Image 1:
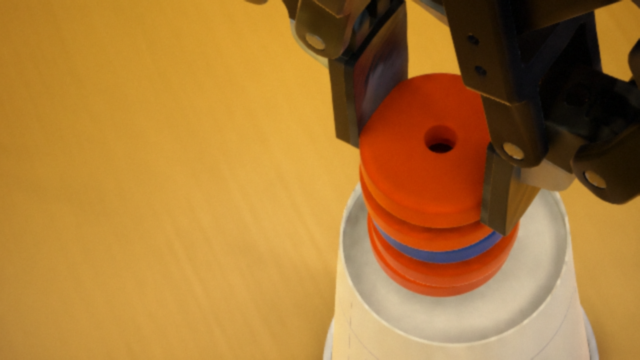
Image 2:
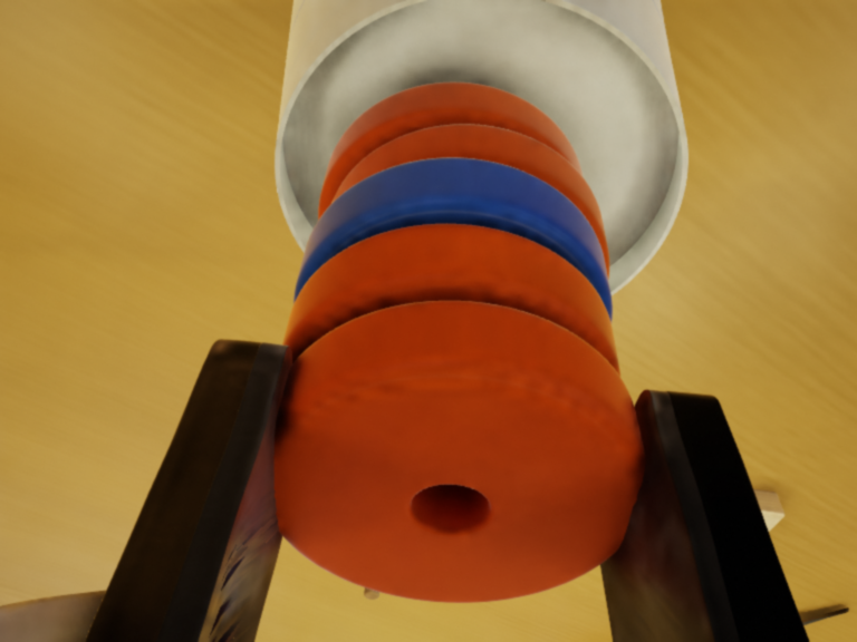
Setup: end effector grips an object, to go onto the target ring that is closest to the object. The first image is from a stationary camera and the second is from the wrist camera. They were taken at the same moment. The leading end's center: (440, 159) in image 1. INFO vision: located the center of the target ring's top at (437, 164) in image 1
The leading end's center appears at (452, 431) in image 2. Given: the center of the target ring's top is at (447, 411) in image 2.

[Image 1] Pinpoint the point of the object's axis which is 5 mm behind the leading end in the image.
(440, 149)
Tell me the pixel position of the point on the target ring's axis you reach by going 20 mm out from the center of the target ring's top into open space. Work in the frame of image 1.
(435, 126)
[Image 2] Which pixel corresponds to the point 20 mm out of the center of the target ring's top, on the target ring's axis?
(441, 588)
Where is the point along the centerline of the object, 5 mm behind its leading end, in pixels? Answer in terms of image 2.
(451, 469)
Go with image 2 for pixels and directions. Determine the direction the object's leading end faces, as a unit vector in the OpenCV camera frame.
[0.05, -0.65, 0.76]
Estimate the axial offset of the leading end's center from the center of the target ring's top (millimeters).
2.8 mm
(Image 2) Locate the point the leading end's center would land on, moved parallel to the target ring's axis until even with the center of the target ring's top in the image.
(452, 409)
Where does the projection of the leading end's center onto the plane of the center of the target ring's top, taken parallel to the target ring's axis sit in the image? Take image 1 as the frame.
(440, 165)
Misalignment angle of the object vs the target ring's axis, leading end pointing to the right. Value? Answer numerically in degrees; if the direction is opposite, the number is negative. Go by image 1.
-2
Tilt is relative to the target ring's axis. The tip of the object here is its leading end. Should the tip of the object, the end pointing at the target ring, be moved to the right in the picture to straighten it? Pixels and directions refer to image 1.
Yes
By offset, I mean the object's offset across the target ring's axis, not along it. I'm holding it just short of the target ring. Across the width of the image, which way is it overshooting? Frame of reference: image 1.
To the right.
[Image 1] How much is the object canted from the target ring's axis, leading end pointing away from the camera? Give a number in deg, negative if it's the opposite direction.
-4
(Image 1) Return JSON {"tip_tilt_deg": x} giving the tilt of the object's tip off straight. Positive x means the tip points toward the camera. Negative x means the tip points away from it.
{"tip_tilt_deg": 4}
